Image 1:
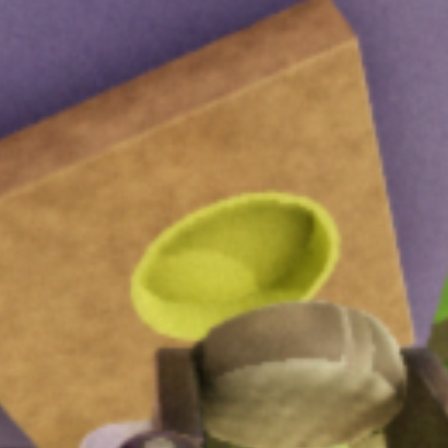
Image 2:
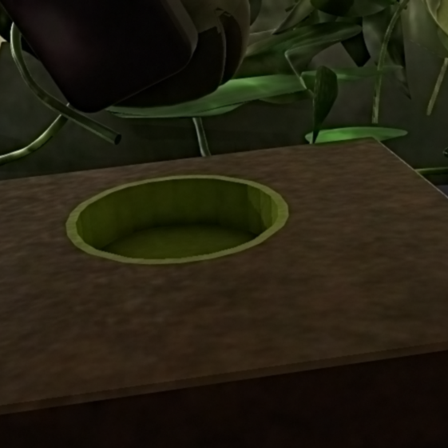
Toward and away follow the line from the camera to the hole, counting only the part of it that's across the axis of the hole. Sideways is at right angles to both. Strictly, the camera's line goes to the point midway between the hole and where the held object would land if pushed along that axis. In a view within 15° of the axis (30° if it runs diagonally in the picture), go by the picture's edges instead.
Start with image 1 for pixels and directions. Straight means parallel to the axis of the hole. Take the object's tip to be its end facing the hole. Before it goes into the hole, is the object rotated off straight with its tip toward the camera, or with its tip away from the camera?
It's rotated with its tip toward the camera.

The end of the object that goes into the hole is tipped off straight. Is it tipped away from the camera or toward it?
toward

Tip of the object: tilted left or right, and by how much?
Right by 14°

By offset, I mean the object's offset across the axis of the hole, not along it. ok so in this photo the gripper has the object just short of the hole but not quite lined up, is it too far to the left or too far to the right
too far to the right

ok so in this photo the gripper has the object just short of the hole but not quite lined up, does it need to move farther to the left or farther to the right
farther to the left

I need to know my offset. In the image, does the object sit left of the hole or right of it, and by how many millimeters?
Right of it, 3.8 mm

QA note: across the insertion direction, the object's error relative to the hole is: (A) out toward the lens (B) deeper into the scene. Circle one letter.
A
